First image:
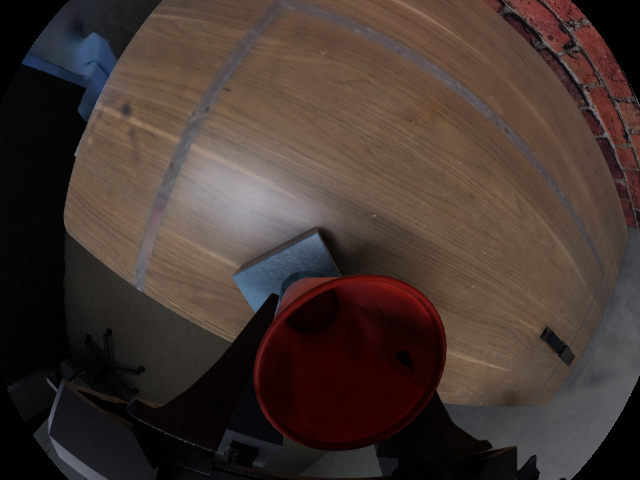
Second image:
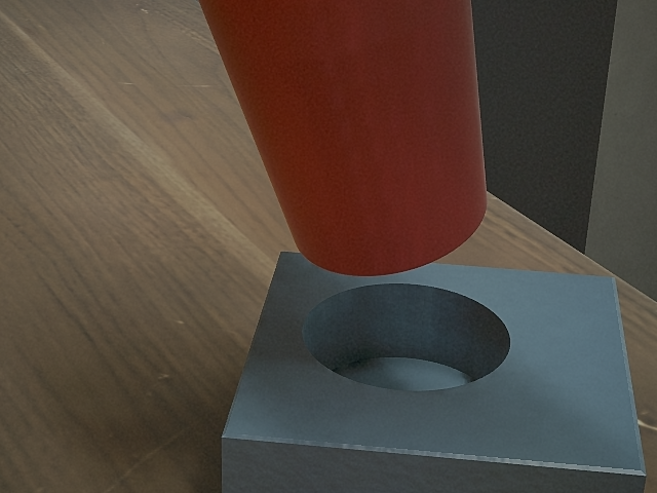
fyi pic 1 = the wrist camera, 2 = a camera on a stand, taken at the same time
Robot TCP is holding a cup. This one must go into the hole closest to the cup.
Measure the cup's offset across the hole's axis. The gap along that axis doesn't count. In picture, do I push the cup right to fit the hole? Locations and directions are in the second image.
Yes
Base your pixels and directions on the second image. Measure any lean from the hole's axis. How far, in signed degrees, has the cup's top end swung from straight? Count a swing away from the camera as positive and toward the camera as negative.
-10°
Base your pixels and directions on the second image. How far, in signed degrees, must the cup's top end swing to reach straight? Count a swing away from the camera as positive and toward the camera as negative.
+10°
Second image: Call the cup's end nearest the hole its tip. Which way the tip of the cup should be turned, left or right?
It should be turned to the left.
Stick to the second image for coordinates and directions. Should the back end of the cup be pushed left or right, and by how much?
Right, 13°
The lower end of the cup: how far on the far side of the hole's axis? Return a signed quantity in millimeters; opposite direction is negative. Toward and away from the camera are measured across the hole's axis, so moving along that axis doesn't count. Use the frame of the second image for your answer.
-5
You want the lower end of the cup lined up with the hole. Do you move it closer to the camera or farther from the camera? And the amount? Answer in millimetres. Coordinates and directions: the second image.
farther, 5 mm
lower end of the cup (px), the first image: (309, 305)
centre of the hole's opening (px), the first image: (306, 296)
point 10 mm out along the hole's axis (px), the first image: (306, 300)
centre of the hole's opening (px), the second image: (406, 333)
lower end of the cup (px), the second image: (389, 216)
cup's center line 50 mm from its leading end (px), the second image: (349, 46)
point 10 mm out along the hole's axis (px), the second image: (408, 301)
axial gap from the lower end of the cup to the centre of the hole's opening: 38 mm
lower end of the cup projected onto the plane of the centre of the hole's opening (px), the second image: (382, 341)
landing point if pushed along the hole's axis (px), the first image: (309, 289)
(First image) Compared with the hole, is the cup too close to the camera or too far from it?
Too close
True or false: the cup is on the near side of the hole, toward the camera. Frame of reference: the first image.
True
